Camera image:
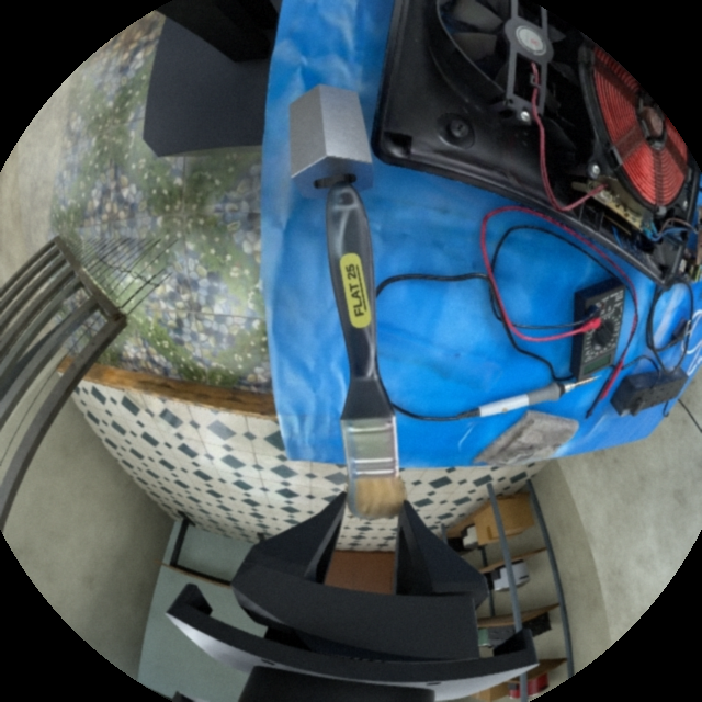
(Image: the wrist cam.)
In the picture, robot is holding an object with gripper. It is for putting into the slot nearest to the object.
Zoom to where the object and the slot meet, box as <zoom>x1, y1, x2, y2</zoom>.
<zoom>270, 130, 470, 330</zoom>
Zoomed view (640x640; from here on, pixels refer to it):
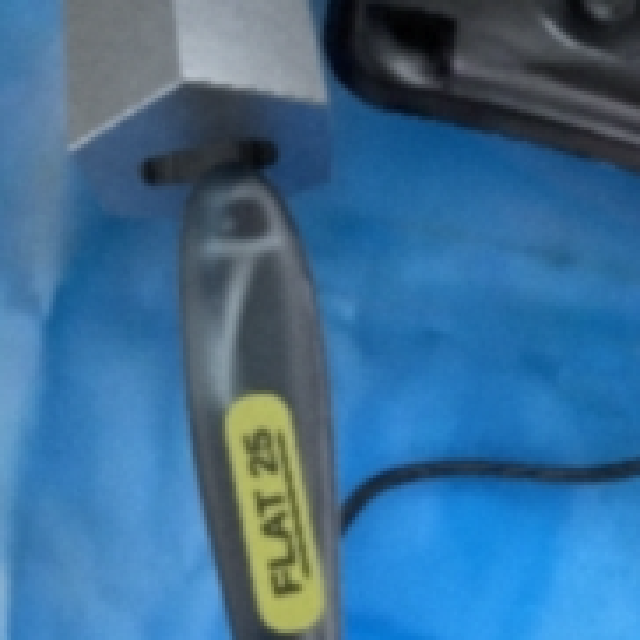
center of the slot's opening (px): [208, 162]
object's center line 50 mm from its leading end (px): [267, 473]
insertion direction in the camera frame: [-0.11, -0.99, -0.05]
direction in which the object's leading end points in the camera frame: [-0.12, -0.99, -0.11]
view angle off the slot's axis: 57°
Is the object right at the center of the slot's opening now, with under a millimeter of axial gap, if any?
yes
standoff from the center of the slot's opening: 1 mm
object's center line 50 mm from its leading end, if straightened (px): [264, 469]
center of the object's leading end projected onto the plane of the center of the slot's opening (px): [226, 161]
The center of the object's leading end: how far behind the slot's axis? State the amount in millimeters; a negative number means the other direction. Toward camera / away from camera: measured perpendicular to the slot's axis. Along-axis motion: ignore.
0
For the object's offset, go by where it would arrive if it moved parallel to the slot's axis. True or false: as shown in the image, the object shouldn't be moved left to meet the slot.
False
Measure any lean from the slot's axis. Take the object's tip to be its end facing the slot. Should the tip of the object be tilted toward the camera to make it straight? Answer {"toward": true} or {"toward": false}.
{"toward": false}
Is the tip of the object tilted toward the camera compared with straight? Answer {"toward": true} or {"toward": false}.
{"toward": true}
